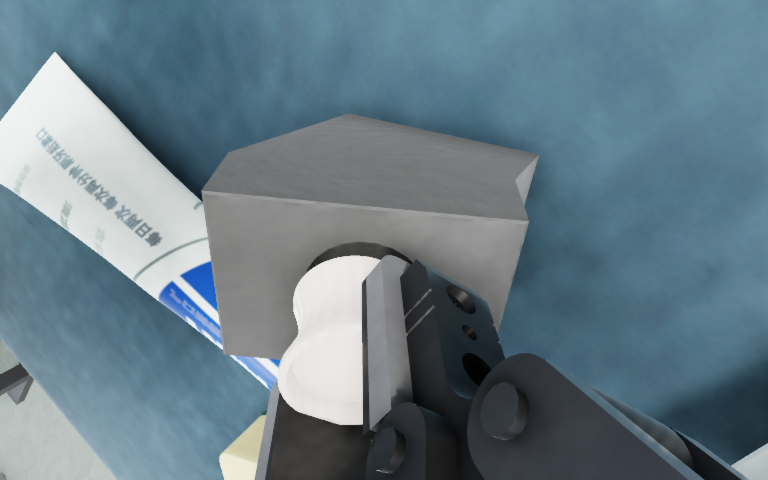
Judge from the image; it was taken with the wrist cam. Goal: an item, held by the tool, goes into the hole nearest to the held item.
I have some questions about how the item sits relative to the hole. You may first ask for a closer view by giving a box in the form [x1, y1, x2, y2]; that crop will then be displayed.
[230, 200, 510, 480]
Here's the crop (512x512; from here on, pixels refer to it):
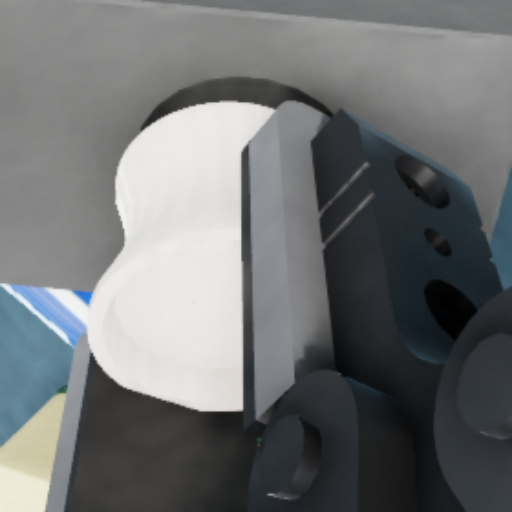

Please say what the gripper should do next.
Swing the item's tail end 9° left and 3° closer to the camera, pivoting on its leading end. Shift the item 2.4 mm right. Then slide it straight in.

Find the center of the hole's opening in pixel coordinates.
x=245, y=169

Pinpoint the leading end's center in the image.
x=223, y=183

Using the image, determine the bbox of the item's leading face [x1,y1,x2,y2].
[116, 101, 330, 255]

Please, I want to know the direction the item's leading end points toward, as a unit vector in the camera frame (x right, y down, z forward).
[-0.10, -0.61, 0.78]

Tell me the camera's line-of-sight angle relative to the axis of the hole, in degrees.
40

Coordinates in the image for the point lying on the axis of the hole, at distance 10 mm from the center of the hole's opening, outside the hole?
x=238, y=223

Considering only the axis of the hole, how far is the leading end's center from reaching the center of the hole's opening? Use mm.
3.4 mm

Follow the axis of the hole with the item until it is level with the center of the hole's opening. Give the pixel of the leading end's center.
x=226, y=166

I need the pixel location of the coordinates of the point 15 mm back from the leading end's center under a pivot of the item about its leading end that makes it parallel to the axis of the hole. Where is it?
x=210, y=272
